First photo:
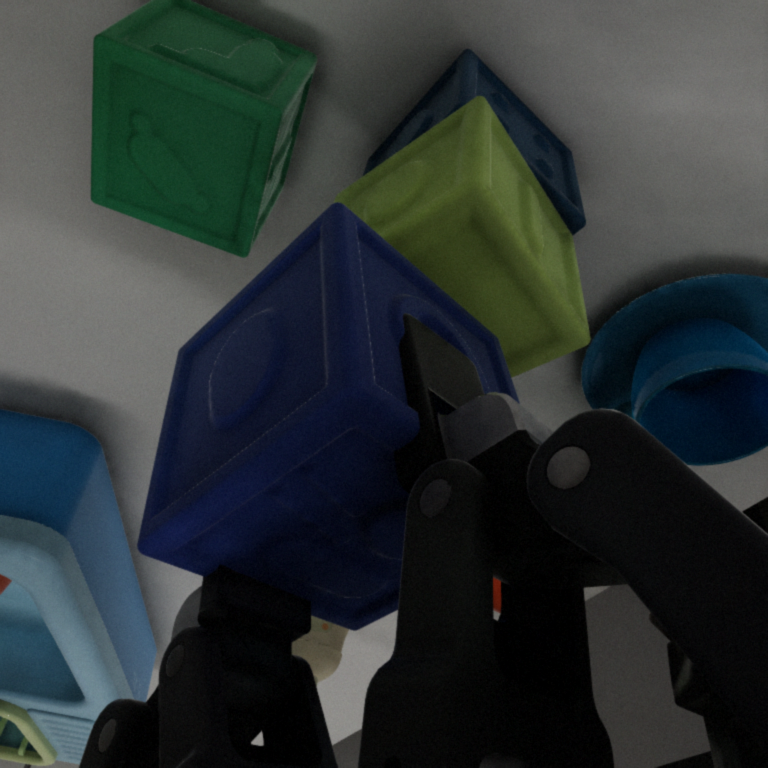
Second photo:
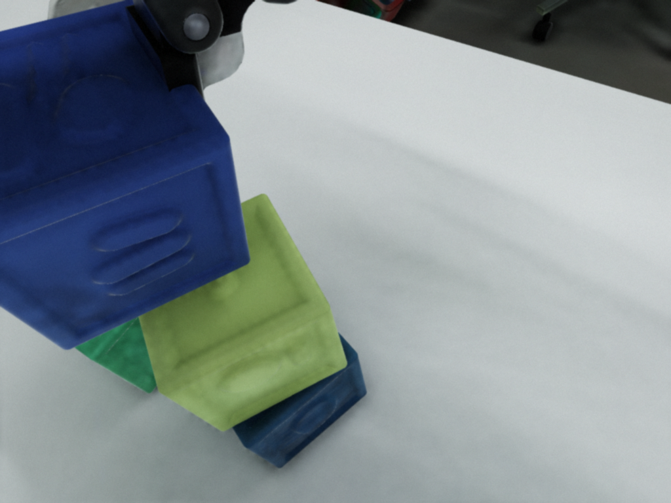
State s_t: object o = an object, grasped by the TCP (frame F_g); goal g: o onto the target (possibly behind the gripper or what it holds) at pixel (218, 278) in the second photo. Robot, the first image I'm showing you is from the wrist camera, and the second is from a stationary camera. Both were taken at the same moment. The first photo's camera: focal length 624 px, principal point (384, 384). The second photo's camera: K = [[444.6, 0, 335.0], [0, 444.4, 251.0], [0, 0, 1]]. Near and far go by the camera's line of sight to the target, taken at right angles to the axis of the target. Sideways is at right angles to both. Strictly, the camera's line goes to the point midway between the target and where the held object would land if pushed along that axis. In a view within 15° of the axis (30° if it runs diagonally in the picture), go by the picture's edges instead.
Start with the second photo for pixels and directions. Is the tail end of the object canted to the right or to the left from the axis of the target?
Right

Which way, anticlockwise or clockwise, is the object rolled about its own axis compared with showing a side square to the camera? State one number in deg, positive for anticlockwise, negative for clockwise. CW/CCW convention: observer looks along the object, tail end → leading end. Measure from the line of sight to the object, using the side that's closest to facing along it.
-5

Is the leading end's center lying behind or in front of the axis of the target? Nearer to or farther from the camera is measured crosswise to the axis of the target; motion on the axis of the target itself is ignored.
Behind

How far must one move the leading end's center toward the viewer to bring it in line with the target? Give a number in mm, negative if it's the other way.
20.7

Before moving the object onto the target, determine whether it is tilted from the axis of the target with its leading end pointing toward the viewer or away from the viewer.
Away

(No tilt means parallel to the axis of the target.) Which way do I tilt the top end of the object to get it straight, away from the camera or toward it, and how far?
Away from the camera, 10 degrees

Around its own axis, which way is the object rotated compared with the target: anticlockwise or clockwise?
Anticlockwise
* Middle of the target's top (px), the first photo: (445, 320)
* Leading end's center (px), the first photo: (340, 342)
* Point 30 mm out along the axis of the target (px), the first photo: (437, 404)
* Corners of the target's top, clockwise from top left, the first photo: (297, 294), (479, 179), (593, 345), (420, 420)
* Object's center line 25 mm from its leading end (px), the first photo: (344, 421)
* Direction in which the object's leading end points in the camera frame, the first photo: [-0.08, -0.70, 0.71]
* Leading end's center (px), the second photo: (131, 236)
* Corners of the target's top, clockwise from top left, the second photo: (120, 254), (265, 189), (331, 306), (156, 395)
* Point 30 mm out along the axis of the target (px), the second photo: (178, 222)
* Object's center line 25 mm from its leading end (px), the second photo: (99, 184)
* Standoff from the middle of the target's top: 15.4 mm
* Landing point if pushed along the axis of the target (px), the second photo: (154, 263)
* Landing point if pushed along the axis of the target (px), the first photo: (351, 303)

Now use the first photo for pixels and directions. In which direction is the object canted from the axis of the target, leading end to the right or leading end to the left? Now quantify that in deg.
12° left
